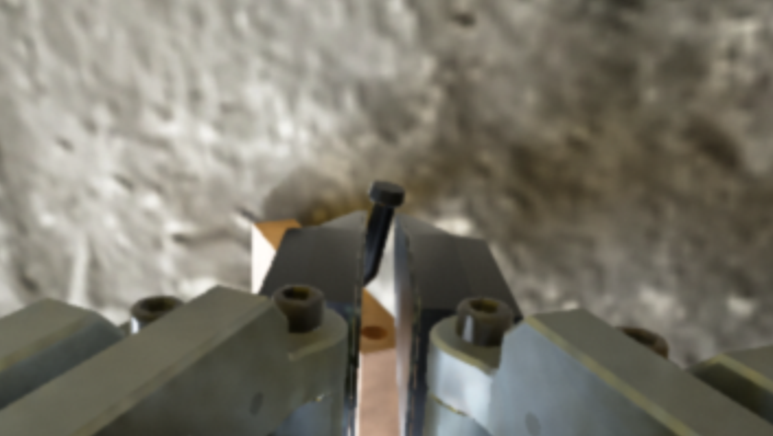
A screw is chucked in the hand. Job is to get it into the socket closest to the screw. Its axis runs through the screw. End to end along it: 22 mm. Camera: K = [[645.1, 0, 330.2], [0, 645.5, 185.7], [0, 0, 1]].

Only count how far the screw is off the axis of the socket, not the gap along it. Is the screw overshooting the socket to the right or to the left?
left

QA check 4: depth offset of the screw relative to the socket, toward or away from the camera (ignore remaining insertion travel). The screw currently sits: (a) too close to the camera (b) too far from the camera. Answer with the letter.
b

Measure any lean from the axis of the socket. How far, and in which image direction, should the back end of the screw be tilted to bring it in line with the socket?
11° to the left
